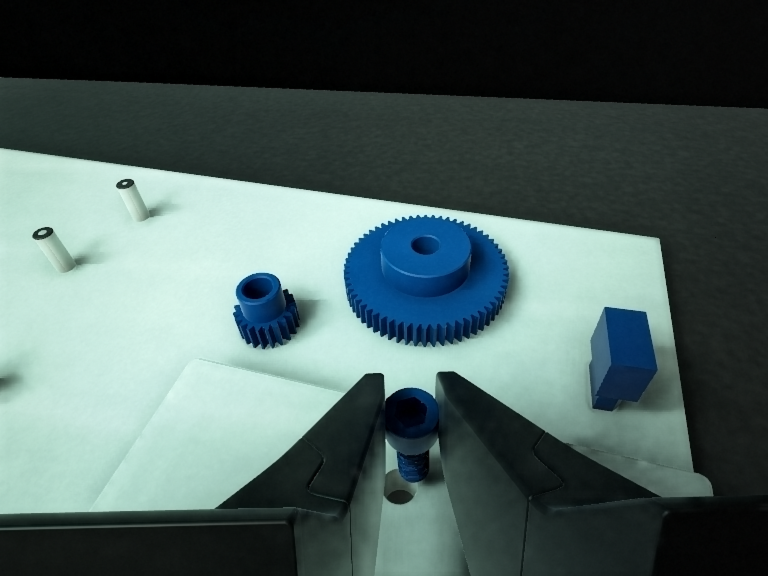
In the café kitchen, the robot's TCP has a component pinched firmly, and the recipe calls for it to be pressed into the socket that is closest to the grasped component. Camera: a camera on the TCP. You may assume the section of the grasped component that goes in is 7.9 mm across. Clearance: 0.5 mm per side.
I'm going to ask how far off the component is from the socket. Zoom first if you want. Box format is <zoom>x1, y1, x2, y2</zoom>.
<zoom>340, 400, 480, 540</zoom>
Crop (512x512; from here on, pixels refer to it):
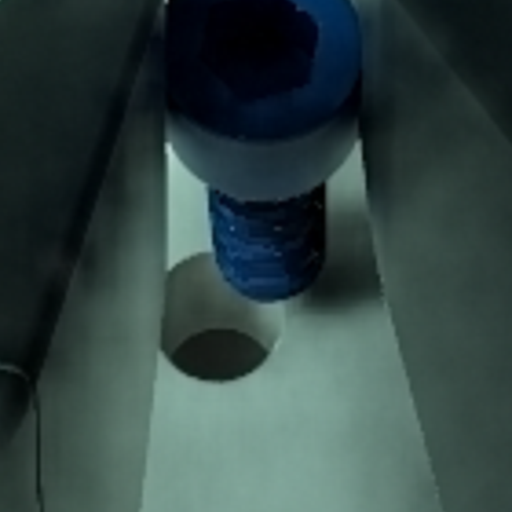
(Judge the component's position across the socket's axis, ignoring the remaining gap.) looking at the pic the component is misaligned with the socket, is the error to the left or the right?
to the right
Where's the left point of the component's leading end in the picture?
(211, 246)
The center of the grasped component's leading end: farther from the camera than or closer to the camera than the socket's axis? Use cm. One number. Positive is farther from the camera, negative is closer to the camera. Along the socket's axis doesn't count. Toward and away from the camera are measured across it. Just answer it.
0.31
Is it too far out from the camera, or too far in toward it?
Too far out from the camera, 3.1 mm.
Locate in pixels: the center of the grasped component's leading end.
(269, 245)
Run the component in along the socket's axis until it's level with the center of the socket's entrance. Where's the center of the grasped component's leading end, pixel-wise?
(269, 270)
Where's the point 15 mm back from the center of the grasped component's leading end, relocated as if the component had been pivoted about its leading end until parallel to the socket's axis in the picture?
(269, 144)
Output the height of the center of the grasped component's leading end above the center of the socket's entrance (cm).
0.41
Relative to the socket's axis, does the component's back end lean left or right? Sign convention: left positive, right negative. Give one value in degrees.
1.3
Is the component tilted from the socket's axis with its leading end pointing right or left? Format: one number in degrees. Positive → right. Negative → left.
1.3
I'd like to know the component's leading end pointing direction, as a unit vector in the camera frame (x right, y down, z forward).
[0.07, 0.69, 0.72]
